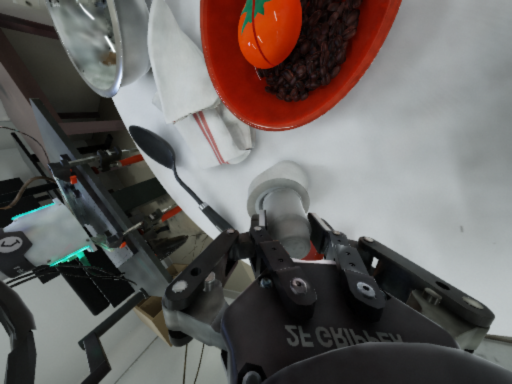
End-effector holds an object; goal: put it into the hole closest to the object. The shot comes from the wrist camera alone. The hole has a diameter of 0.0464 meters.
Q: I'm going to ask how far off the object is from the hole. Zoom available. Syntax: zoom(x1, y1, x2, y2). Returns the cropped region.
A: zoom(210, 130, 340, 260)
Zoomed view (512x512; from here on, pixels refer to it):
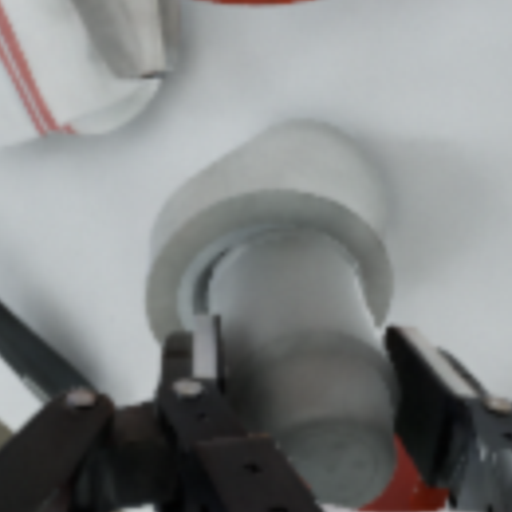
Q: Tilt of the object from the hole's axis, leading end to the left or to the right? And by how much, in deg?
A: 0°
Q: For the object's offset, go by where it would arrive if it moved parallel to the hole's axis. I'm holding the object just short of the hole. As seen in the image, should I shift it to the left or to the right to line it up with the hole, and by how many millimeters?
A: To the left, 5.3 mm
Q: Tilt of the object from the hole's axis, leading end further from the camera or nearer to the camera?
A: further
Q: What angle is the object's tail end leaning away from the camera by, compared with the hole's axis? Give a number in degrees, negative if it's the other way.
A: -7
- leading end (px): x=284, y=295
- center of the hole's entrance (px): x=268, y=302
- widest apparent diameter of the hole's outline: 153 px
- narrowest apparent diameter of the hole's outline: 121 px
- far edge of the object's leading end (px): x=298, y=357
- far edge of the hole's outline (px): x=281, y=358
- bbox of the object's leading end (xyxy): [208, 224, 362, 358]
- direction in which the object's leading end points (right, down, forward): [0.03, -0.41, 0.91]
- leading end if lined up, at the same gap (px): x=269, y=307
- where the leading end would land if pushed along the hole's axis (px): x=283, y=289
